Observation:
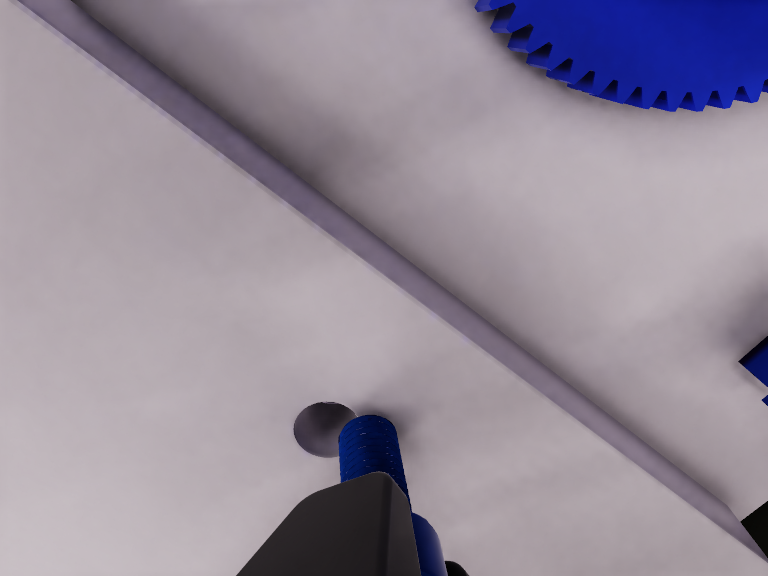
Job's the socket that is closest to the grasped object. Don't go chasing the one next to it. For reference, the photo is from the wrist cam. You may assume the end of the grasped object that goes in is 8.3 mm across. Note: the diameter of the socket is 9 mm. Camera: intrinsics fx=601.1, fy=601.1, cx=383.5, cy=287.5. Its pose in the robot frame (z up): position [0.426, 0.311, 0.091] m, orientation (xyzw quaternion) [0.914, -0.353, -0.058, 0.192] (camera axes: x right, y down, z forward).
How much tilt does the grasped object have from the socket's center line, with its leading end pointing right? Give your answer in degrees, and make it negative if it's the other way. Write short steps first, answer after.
Leading end at [367, 436]
10 mm back along its center line: [373, 487]
If it were straight, that would be at [368, 487]
The difference has a component of 5.3 px right
At about 8.14 px/mm, that's 5.3 / 8.14 = 0.7 mm
Its back end leans asin(0.7 / 10) = 4° that way, so its leading end points left
Answer: -4
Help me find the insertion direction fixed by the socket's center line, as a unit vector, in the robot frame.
[0.00, 0.00, -1.00]
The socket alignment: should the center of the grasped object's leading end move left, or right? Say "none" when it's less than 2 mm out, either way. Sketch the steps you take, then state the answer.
Leading end at [367, 436], socket at [327, 431]
Gap along the axis ≈ 1.3 mm
Pushed straight in, it lands at [367, 431]
Its miss has a component of 40.1 px right
Scale that way ≈ 7.17 px/mm
Offset = 40.1 / 7.17 = 5.6 mm
Answer: left
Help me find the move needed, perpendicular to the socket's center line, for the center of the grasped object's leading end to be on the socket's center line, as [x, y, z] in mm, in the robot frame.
[-4.1, 3.8, 0.0]
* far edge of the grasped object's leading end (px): [366, 461]
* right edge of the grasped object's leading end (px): [397, 436]
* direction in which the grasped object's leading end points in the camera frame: [-0.09, -0.39, 0.92]
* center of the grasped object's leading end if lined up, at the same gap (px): [327, 436]
